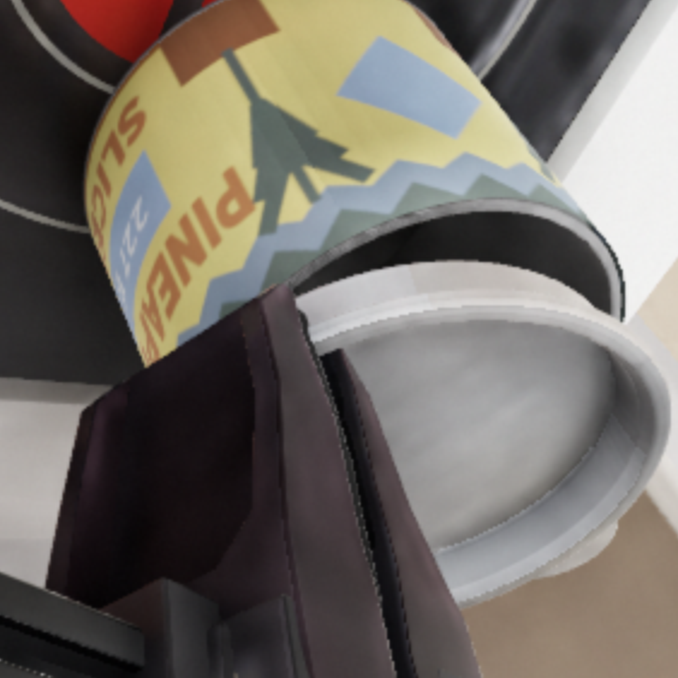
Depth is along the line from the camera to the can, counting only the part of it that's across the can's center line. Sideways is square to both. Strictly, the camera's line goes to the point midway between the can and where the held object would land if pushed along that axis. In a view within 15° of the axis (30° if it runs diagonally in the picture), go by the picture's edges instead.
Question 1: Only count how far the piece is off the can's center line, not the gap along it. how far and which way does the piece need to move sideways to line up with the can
4.7 mm right
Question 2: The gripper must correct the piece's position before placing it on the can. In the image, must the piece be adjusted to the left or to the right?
To the right
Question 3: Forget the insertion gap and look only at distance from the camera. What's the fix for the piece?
Move it away from the camera.
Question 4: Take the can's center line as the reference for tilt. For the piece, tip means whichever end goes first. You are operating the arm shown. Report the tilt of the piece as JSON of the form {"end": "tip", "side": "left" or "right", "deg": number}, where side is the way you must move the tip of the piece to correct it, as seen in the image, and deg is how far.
{"end": "tip", "side": "left", "deg": 10}
